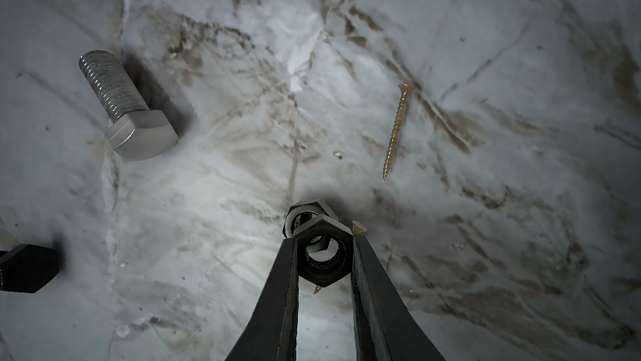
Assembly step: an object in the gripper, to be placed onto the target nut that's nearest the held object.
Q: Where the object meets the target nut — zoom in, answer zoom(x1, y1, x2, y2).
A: zoom(250, 180, 410, 340)
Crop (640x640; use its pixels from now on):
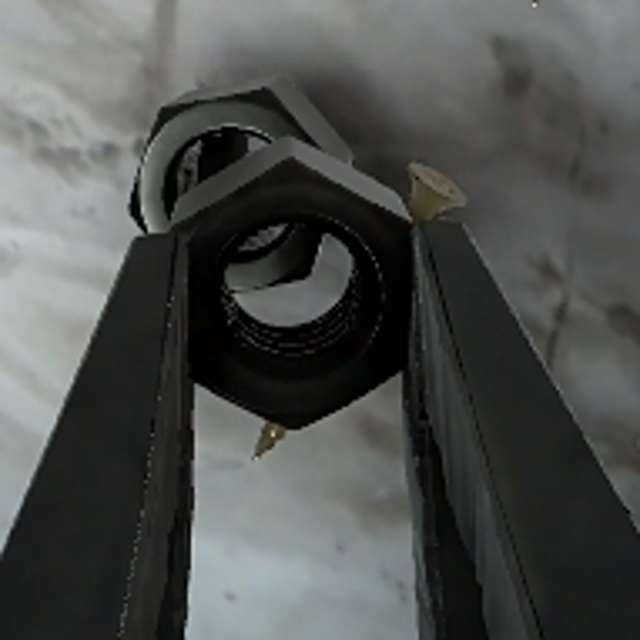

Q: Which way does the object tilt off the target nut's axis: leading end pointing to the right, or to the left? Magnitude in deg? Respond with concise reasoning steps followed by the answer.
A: Leading end at (288, 256)
10 mm back along its center line: (291, 292)
If it were straight, that would be at (271, 291)
The difference has a component of 20.5 px to the right
At about 11.62 px/mm, that's 20.5 / 11.62 = 1.8 mm
Its tail end leans asin(1.8 / 10) = 10° that way, so its leading end points to the left
=> 10 deg left

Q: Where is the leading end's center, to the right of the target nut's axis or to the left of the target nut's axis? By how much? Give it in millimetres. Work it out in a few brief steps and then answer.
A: Leading end at (288, 256), target nut at (231, 196)
Gap along the axis ≈ 9.8 mm
Pushed straight on, it lands at (302, 228)
Its miss has a component of 70.9 px to the right
Scale that way ≈ 9.58 px/mm
Offset = 70.9 / 9.58 = 7.4 mm
=> 7.4 mm right

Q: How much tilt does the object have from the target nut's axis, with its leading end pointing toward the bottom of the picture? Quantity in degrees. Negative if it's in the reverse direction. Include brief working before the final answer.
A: Leading end at (288, 256)
10 mm back along its center line: (291, 292)
If it were straight, that would be at (271, 291)
The difference has a component of 0.7 px toward the bottom of the picture
At about 11.44 px/mm, that's 0.7 / 11.44 = 0.1 mm
Its tail end leans asin(0.1 / 10) = 1° that way, so its leading end points toward the top of the picture
=> -1

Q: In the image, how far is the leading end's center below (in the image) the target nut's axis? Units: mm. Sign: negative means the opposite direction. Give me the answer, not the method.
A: 3.1

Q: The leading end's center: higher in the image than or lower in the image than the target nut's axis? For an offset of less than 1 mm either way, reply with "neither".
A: lower

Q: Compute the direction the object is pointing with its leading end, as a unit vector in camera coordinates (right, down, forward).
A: [-0.02, -0.08, 1.00]

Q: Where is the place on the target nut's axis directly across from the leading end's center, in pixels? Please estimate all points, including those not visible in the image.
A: (211, 221)
